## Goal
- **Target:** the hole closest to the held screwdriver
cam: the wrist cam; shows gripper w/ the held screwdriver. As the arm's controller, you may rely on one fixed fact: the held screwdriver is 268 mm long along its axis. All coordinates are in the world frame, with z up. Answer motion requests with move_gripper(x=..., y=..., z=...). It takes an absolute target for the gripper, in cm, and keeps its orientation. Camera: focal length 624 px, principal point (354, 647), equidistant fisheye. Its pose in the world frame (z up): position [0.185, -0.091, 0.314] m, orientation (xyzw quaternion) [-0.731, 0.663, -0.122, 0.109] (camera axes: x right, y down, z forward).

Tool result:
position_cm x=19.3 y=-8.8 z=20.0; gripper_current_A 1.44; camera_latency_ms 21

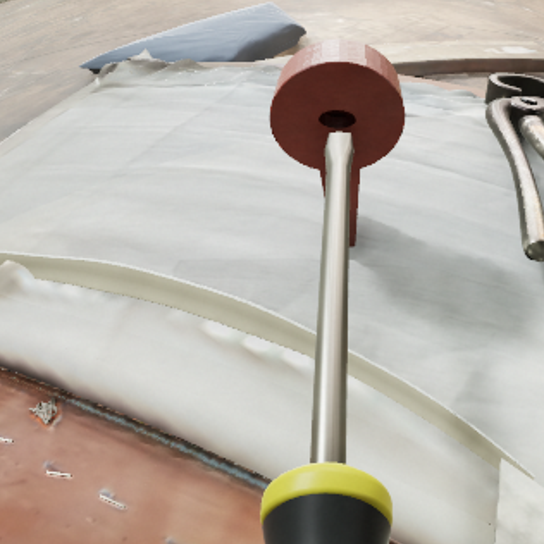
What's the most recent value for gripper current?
1.44 A
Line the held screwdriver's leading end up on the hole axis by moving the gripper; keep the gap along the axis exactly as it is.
move_gripper(x=19.3, y=-8.7, z=19.8)
